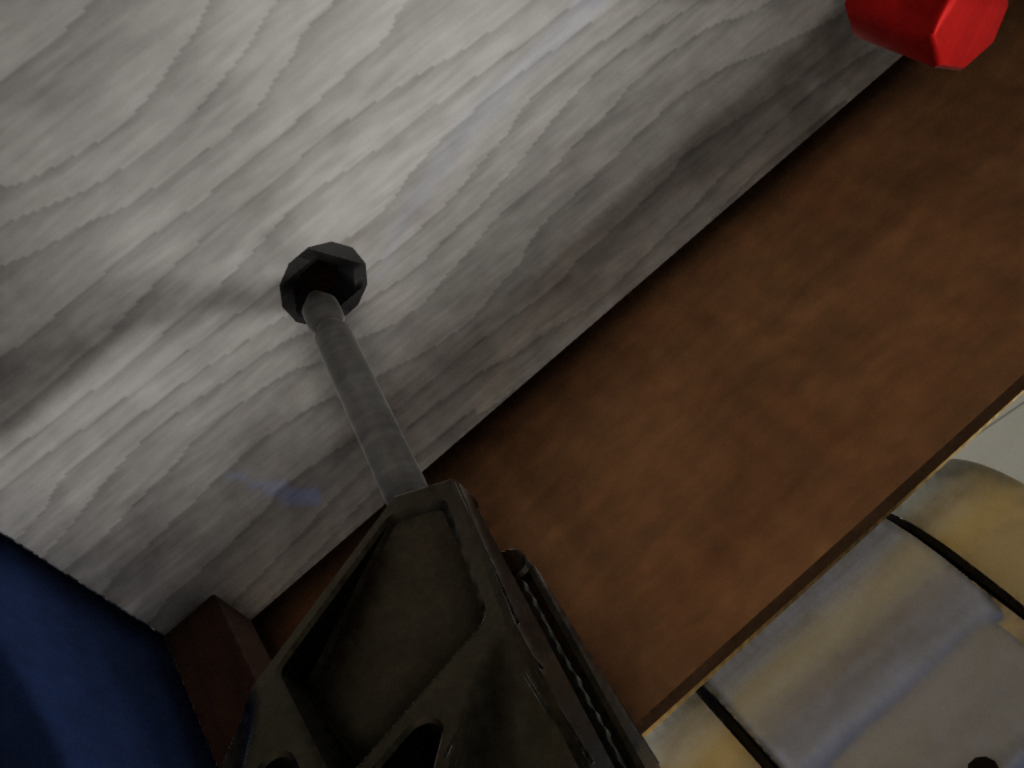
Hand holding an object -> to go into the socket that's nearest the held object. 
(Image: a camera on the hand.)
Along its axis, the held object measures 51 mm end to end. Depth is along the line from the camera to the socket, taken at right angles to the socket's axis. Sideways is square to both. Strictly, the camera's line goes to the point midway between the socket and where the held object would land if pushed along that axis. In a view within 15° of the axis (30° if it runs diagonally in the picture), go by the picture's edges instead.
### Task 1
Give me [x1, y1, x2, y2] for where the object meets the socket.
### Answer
[200, 220, 460, 480]
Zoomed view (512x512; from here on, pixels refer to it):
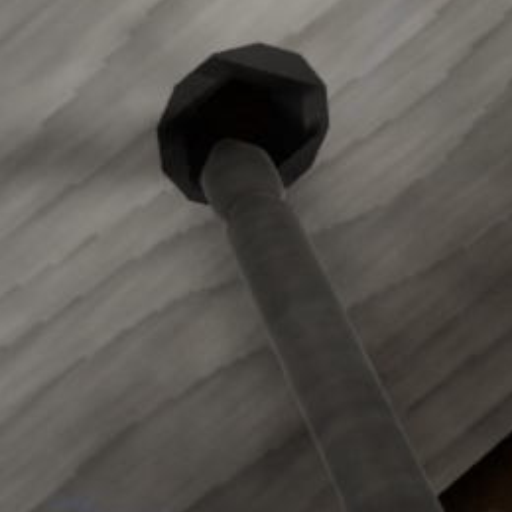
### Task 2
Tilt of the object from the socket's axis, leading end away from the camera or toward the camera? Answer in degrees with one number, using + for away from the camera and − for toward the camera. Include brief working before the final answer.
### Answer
If it were straight, the object would be seen about 35° from end-on
It's seen about 36° from end-on
Its tail end leans 36 - 35 = 1° away from the camera, so its leading end points toward the camera
Answer: -1
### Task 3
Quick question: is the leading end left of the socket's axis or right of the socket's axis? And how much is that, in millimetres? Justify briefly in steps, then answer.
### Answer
Leading end at [225, 149], socket at [245, 127]
Gap along the axis ≈ 1.0 mm
Pushed straight in, it lands at [218, 141]
Its miss has a component of 28.7 px left
Scale that way ≈ 18.05 px/mm
Offset = 28.7 / 18.05 = 1.6 mm
Answer: 1.6 mm left
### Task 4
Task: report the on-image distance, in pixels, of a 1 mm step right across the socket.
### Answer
18.0
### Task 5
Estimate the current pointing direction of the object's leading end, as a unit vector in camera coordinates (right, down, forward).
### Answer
[-0.38, -0.59, 0.71]
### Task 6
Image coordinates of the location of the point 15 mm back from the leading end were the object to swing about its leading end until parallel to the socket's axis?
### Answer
[334, 281]
